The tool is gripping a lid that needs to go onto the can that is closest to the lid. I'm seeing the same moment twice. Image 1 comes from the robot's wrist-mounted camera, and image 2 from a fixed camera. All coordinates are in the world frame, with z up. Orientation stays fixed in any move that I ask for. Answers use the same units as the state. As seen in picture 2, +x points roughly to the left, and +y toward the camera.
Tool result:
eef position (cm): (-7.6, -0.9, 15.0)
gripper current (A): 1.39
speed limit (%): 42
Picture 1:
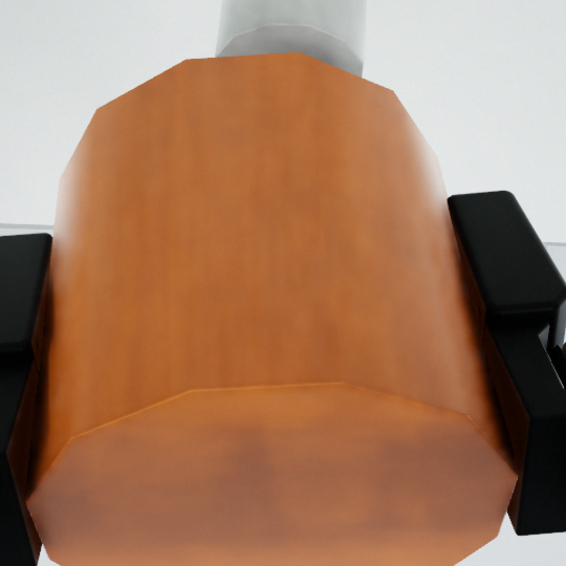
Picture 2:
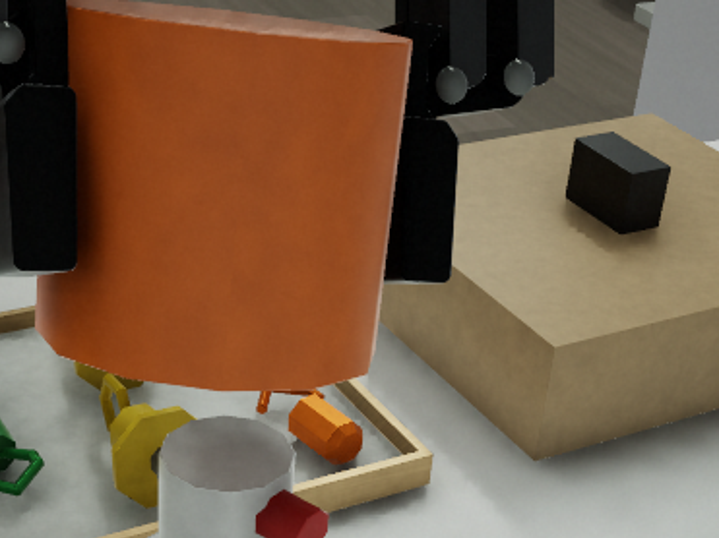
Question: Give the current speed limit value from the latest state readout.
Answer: 42%

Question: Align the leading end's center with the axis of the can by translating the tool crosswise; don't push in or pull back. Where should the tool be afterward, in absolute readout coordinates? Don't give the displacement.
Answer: (-7.9, -1.1, 15.0)

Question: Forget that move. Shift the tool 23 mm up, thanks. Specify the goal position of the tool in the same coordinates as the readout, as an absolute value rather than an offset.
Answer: (-7.6, -0.9, 17.3)
